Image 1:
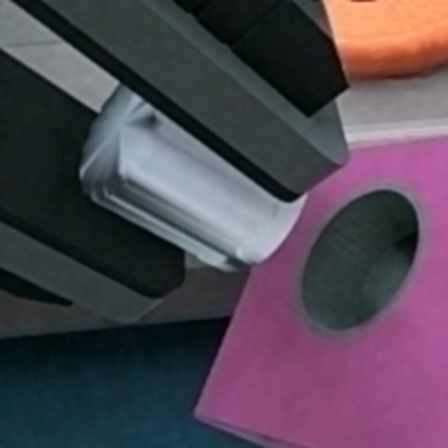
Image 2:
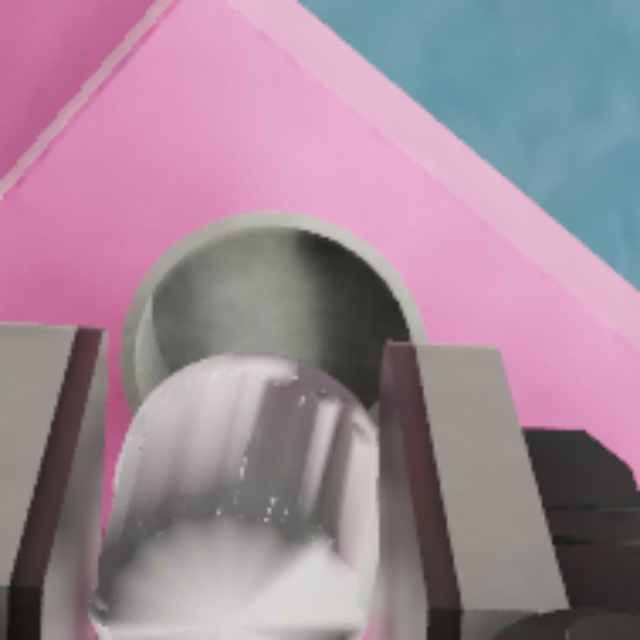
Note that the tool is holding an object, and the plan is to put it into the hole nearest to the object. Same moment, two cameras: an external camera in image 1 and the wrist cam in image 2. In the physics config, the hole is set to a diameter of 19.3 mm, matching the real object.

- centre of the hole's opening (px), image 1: (357, 257)
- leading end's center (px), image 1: (256, 200)
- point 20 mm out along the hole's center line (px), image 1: (237, 179)
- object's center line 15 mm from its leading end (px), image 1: (145, 138)
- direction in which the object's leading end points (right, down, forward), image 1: [0.70, 0.41, 0.59]
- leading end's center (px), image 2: (255, 480)
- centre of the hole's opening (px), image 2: (273, 361)
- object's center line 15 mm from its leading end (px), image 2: (230, 598)
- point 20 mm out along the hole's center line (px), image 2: (254, 472)
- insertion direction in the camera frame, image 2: [0.06, -0.13, 0.99]
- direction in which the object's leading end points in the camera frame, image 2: [0.09, -0.20, 0.98]
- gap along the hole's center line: 17.3 mm
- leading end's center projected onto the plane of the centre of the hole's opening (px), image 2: (272, 383)
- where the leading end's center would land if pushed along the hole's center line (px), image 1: (359, 267)
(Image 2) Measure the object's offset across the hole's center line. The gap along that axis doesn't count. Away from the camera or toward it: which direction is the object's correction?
Toward the camera.
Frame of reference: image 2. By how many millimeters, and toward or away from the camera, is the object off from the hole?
1.6 mm away from the camera.
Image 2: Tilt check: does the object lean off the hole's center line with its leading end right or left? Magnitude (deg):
right, 1°
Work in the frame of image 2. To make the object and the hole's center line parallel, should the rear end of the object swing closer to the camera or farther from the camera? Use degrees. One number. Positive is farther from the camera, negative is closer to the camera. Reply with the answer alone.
-4
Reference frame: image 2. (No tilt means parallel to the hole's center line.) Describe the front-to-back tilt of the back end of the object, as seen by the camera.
Leaning away from the camera
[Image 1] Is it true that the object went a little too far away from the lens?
No
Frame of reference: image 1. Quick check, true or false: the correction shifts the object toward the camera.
False
